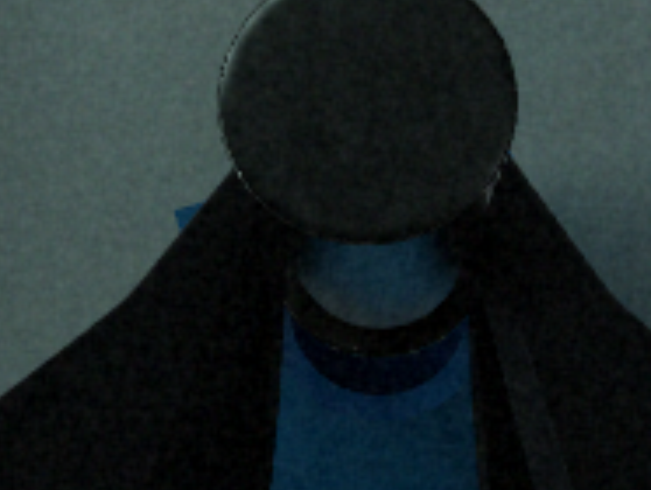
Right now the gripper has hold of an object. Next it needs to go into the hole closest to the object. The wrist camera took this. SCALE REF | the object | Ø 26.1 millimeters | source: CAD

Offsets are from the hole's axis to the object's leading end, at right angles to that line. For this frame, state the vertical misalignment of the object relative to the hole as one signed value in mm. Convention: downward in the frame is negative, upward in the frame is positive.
+8.4 mm
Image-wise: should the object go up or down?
Down
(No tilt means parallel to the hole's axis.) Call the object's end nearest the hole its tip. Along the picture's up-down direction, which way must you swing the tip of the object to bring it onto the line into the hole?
Upward
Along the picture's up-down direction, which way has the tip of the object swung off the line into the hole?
Downward
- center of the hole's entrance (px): (380, 315)
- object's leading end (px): (379, 249)
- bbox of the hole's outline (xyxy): [271, 209, 488, 421]
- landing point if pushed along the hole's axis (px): (379, 252)
